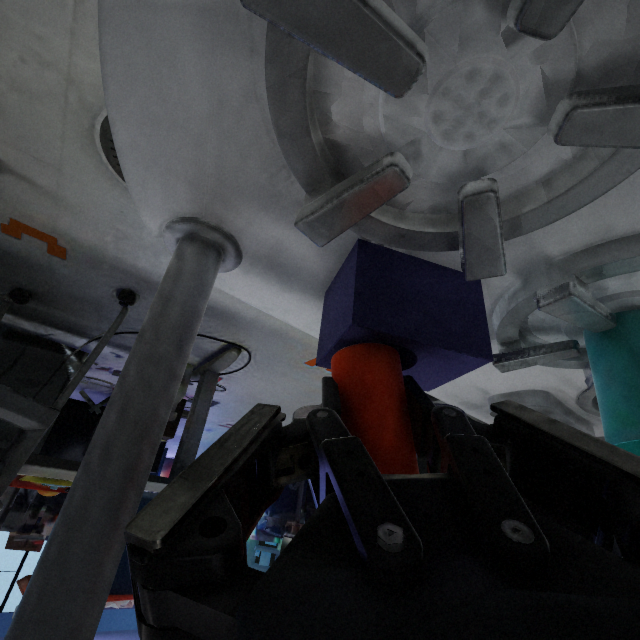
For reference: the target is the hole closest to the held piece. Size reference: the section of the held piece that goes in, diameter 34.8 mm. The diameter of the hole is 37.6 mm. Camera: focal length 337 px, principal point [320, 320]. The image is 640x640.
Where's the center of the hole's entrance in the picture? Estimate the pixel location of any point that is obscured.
[380, 359]
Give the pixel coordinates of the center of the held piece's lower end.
[364, 357]
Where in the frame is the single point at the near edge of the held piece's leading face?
[364, 341]
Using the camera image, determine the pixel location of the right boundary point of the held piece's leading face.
[399, 355]
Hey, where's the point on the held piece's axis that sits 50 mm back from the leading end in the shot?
[376, 462]
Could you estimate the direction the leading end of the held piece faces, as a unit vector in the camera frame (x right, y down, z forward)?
[-0.03, -0.85, 0.53]
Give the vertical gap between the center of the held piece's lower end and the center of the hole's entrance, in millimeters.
2.5 mm
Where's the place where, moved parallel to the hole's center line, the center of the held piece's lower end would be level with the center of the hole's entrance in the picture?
[364, 353]
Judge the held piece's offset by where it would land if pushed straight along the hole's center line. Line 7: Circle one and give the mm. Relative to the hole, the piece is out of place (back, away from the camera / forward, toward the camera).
Forward, toward the camera, 6.4 mm
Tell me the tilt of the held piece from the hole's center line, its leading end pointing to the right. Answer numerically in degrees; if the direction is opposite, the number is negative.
-8
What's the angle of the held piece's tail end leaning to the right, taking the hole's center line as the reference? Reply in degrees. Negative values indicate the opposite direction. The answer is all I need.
+8
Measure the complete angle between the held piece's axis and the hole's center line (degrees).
8 deg
